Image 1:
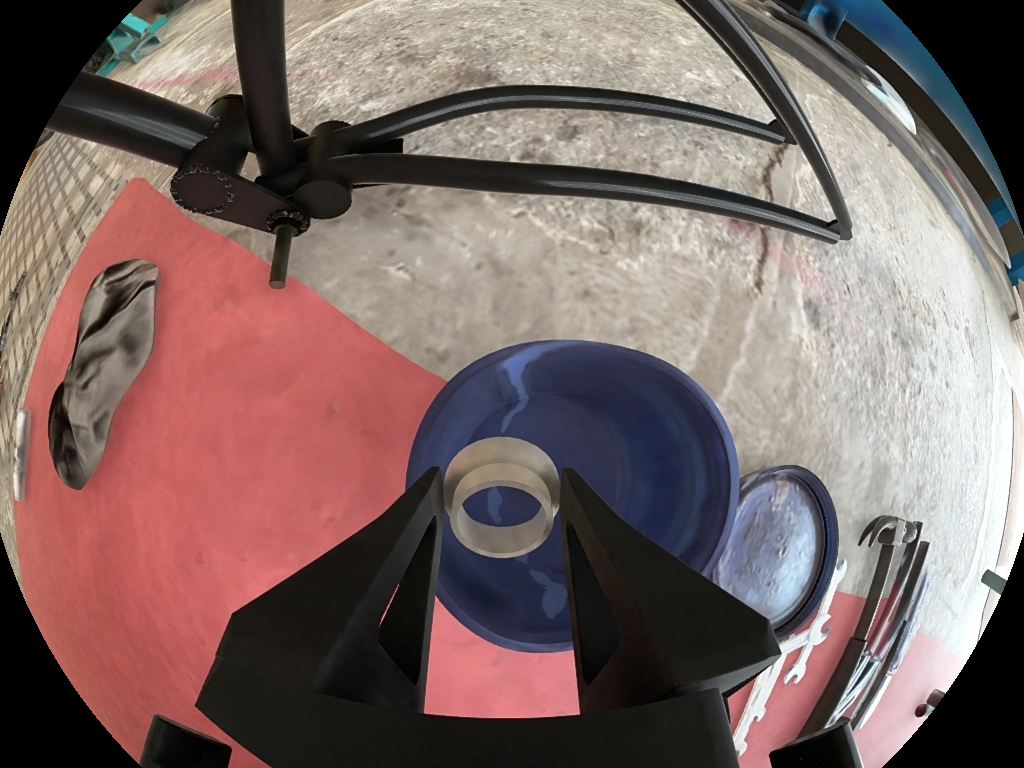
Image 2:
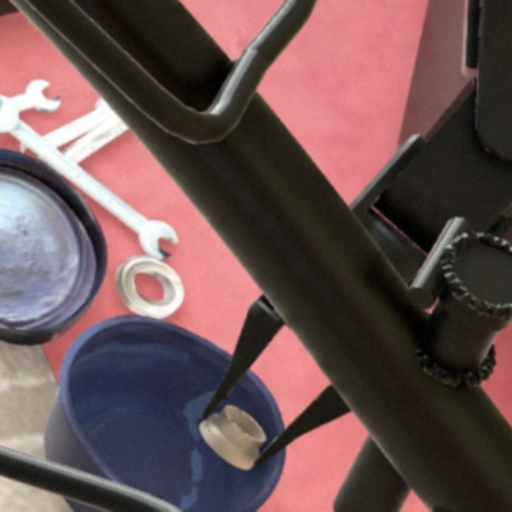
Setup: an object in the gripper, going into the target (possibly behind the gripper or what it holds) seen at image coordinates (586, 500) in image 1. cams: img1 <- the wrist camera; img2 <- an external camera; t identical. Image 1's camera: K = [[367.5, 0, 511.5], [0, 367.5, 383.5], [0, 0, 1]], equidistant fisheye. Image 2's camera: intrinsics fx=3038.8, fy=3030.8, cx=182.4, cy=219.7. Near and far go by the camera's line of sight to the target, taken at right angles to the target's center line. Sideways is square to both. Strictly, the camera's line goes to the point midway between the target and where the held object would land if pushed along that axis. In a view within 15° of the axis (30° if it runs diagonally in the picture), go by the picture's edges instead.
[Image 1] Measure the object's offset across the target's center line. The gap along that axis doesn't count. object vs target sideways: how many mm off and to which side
33 mm, left
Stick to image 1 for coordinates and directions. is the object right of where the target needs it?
no
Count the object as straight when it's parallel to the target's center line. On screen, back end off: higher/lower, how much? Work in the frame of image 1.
Lower, 30°
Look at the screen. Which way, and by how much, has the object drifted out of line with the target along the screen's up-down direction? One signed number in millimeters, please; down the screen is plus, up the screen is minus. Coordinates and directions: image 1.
-8 mm
